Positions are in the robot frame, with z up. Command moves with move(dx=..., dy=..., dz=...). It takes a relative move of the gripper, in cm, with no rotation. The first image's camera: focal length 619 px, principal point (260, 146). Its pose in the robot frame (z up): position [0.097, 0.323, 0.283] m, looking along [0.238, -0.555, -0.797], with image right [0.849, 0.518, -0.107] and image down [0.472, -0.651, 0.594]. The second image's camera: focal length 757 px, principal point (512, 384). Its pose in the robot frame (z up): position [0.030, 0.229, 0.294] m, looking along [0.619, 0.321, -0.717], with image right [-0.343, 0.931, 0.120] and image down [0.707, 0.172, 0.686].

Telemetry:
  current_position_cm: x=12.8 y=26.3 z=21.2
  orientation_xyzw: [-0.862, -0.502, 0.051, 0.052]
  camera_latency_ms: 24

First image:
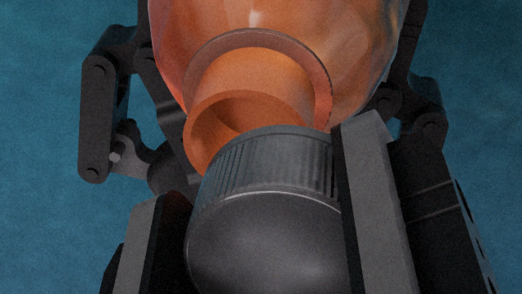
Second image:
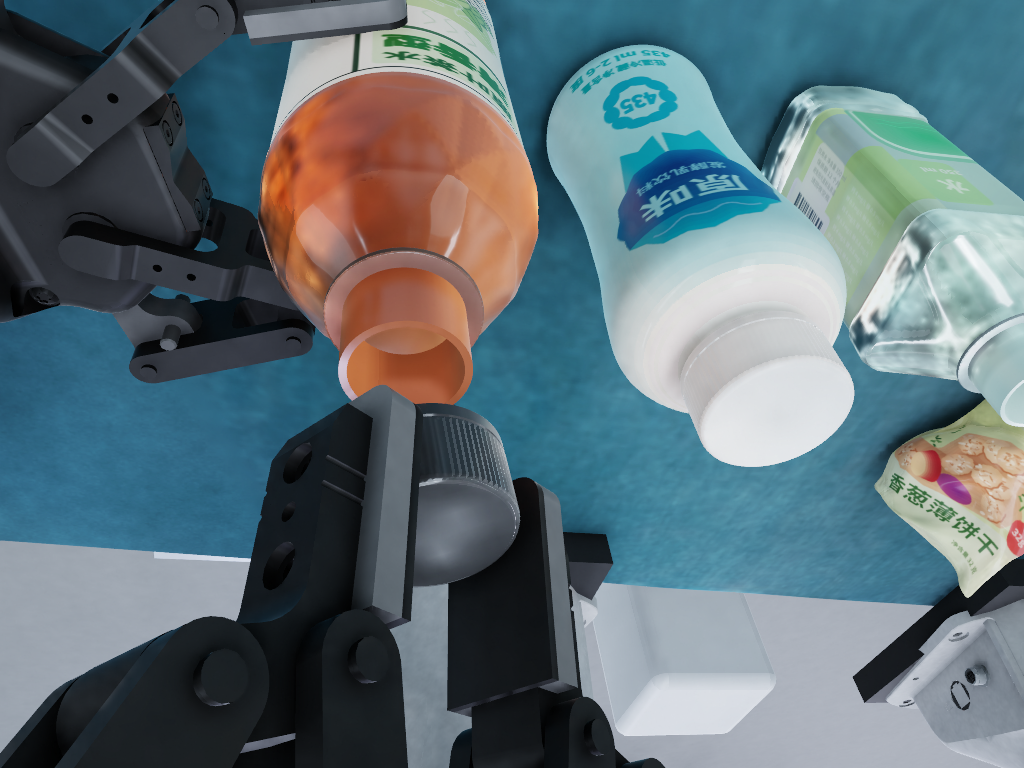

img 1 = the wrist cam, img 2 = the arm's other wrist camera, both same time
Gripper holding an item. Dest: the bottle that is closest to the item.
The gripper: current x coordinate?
12.8 cm
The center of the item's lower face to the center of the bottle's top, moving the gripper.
move(dx=-0.8, dy=-0.5, dz=-1.5)
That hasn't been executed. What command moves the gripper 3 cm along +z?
move(dx=0.0, dy=0.0, dz=3.0)
